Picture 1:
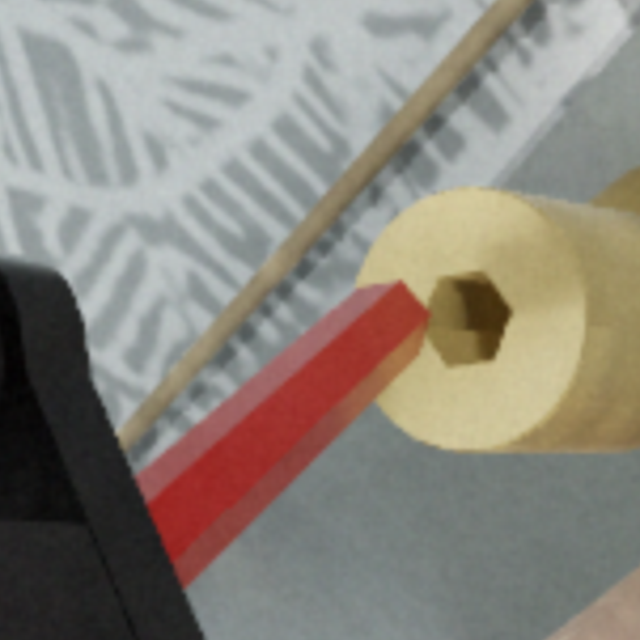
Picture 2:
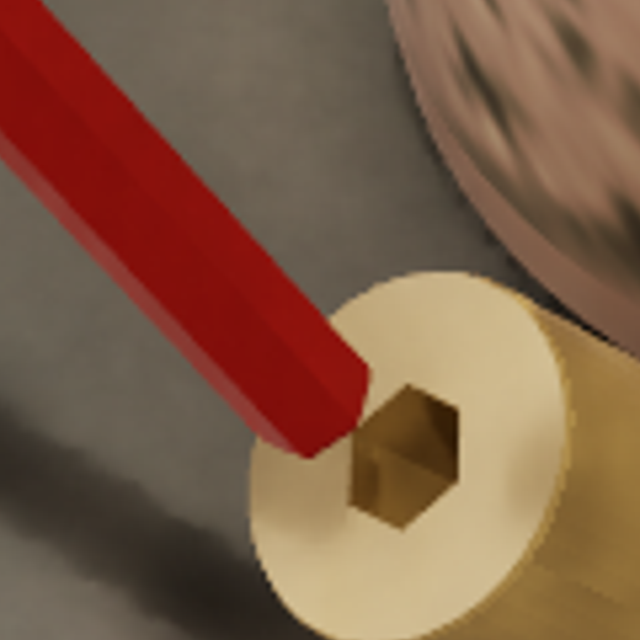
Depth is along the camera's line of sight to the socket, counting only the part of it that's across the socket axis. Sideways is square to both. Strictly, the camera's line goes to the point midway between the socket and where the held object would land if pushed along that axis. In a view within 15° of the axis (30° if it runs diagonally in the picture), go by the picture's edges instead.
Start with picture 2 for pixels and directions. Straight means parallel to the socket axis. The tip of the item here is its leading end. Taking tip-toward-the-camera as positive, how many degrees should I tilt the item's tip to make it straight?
-11 degrees
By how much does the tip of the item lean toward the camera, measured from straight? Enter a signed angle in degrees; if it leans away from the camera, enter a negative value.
11°
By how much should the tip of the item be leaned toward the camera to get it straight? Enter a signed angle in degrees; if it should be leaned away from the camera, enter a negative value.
-11°
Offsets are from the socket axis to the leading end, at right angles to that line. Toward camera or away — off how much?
1.8 mm toward the camera.
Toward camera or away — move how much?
1.8 mm away from the camera.
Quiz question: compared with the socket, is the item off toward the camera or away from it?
Toward it
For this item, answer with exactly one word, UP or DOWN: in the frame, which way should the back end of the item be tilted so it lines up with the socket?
DOWN
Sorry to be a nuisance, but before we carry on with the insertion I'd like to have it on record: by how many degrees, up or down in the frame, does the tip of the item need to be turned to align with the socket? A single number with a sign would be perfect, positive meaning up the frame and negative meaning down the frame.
+17°
